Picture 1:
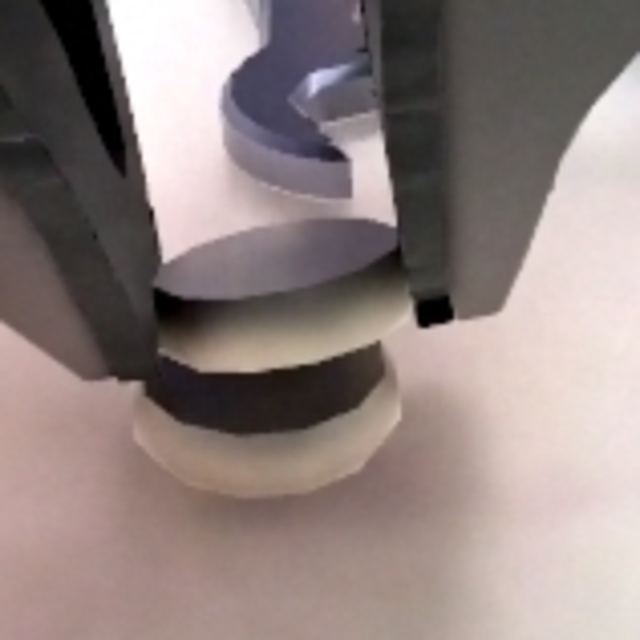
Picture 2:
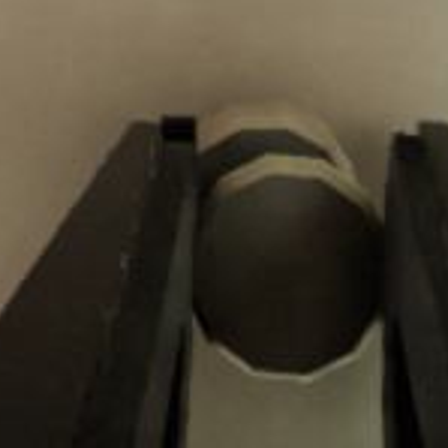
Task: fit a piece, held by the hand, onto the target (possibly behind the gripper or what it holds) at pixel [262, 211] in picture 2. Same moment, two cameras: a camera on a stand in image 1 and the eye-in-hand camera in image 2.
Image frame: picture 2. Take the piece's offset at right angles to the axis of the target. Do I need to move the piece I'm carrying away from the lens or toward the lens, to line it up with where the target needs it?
I need to move it toward the lens.
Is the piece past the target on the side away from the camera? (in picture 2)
Yes
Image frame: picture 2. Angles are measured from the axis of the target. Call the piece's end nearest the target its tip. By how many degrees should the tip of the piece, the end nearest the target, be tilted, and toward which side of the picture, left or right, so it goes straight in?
3° to the left
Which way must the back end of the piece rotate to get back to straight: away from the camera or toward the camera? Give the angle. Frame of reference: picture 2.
Away from the camera, 16°
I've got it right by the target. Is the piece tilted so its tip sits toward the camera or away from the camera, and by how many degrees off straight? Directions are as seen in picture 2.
Tip away from the camera, 16°
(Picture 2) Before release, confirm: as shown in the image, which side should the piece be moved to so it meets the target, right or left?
Left
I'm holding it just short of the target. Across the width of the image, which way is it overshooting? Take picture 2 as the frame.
To the right.
